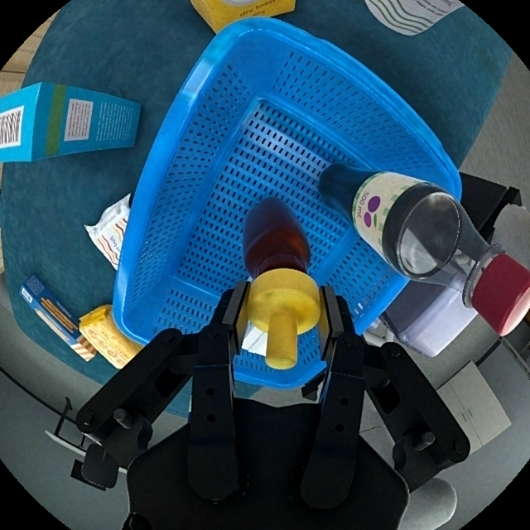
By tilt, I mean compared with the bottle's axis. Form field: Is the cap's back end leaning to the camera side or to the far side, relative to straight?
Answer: The back end leans 8° to the far side.

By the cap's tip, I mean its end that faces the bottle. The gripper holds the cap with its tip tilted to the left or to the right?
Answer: The tip is tilted to the right.

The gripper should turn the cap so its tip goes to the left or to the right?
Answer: So the tip goes to the left.

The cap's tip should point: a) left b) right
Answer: a

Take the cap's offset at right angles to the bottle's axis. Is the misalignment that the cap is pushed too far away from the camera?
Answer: No

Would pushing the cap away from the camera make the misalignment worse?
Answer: No
